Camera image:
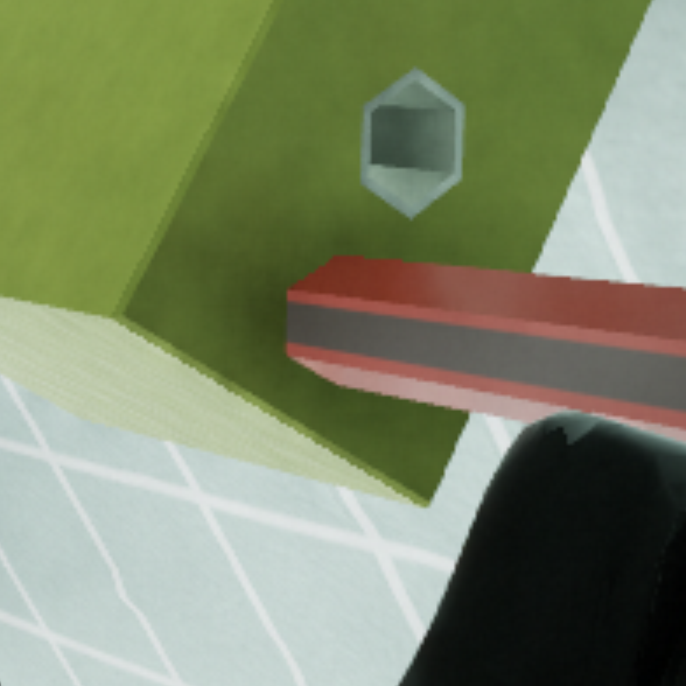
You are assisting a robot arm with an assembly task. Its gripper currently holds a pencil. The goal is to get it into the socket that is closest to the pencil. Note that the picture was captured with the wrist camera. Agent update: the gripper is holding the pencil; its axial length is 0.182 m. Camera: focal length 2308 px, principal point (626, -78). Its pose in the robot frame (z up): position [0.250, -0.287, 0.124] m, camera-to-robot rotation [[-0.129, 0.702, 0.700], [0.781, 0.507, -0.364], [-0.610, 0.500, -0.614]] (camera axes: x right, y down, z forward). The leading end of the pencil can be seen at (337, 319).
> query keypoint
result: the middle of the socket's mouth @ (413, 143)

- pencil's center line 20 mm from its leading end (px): (496, 343)
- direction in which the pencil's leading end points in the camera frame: [-0.54, 0.08, 0.84]
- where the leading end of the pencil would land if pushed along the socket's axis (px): (271, 307)
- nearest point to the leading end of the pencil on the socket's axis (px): (480, 148)
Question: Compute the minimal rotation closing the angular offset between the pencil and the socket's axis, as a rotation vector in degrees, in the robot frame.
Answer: [-7, -5, -9]
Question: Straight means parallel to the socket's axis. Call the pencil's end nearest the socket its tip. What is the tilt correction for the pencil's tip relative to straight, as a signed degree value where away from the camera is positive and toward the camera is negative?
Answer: -12°
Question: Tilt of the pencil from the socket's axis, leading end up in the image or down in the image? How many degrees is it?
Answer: 2° down
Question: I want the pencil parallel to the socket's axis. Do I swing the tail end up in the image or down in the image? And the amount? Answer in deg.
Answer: 2° down
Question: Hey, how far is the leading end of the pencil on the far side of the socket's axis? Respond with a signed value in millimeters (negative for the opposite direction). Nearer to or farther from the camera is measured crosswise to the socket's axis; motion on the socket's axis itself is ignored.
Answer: -10
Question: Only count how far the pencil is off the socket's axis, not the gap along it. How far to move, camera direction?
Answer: 10 mm away from the camera.
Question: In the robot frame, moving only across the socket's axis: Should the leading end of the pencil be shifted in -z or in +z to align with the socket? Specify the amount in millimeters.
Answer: 15 mm -z
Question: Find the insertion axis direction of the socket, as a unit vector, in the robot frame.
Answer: [0.60, -0.80, 0.00]
